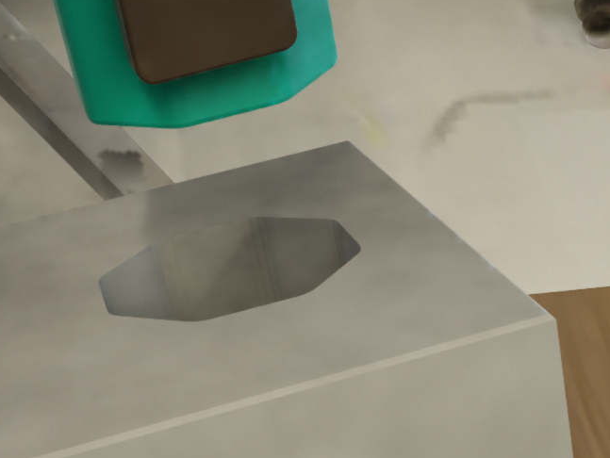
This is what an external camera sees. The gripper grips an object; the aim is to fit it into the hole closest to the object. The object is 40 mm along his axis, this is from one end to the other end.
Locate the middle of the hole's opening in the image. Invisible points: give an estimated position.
[227, 264]
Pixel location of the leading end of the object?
[207, 79]
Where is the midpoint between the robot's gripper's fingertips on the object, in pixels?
[185, 28]
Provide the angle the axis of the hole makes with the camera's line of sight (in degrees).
70.2 degrees
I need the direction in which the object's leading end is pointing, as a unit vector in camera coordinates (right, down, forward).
[0.16, 0.85, 0.50]
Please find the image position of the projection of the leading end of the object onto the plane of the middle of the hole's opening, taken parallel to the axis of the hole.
[246, 259]
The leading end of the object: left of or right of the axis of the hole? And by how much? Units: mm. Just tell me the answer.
Right, 3.1 mm
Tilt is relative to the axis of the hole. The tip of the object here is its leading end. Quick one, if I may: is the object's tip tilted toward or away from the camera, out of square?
Away
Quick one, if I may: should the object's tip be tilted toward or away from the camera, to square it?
Toward
